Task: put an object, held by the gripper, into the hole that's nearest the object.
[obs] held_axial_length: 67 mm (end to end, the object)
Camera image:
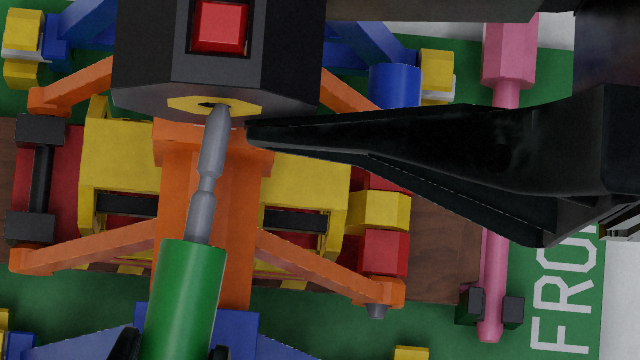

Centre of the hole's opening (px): x=214, y=106
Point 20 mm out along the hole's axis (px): x=208, y=190
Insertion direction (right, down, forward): [0.07, -0.99, 0.16]
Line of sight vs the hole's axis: 79.0°
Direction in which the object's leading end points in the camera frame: [0.18, -0.97, 0.14]
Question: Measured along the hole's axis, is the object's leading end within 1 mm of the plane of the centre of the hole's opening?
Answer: Yes
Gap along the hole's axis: 0.8 mm
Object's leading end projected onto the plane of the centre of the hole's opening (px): x=222, y=100
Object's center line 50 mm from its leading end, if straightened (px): x=206, y=320
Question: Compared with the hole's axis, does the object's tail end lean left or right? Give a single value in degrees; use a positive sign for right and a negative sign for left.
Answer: -6.7
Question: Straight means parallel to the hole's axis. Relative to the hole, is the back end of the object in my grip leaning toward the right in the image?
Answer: No
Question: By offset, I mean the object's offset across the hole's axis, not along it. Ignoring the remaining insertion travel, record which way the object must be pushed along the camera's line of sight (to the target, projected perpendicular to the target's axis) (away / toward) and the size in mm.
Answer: Away, 7.0 mm
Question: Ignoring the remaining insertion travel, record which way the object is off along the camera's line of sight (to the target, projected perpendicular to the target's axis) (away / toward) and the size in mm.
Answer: Toward, 7.0 mm
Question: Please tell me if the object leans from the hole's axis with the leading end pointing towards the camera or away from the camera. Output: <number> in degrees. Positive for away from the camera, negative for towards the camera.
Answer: -1.3
